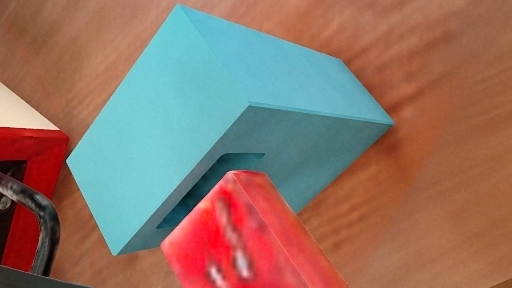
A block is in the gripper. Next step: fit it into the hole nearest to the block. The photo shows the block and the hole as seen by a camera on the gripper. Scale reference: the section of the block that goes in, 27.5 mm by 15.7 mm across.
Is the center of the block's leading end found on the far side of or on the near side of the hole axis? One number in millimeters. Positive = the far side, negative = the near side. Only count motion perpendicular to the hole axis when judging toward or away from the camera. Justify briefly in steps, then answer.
Leading end at [211, 206], hole at [210, 191]
Gap along the axis ≈ 3.8 mm
Pushed straight in, it lands at [204, 194]
Its miss has a component of 0.6 px to the near side
Scale that way ≈ 1.52 px/mm
Offset = 0.6 / 1.52 = 0.4 mm
Answer: -0.4
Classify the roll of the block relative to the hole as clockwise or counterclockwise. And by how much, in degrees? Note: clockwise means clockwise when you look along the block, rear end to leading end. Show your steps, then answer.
Across its leading end, its midline runs from [178, 242] to [248, 168]
Matched to the hole, that would run from [181, 241] to [245, 168]
So it's rolled about 5° clockwise
Answer: 5° clockwise
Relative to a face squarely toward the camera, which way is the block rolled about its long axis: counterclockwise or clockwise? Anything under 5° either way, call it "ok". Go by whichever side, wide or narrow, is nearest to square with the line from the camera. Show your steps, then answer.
Across its leading end, its midline runs from [178, 242] to [248, 168]
Square to the camera, that would run from [163, 239] to [259, 175]
So it's rolled about 31° counterclockwise
Answer: Counterclockwise
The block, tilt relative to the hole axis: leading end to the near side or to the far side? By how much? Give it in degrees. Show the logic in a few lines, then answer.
If it were straight, the block would be seen about 70° from end-on
It's seen about 67° from end-on
Its rear end leans 70 - 67 = 3° to the near side, so its leading end points to the far side
Answer: 3° to the far side
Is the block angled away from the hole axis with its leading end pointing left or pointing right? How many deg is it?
1° left
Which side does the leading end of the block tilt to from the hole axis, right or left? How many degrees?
1° left
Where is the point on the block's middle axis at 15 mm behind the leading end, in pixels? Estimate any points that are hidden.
[244, 257]
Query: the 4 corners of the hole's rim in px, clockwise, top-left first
[223, 152], [267, 152], [200, 222], [153, 229]
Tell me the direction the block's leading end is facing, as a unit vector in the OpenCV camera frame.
[-0.54, -0.72, 0.43]
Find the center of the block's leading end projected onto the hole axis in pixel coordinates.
[218, 203]
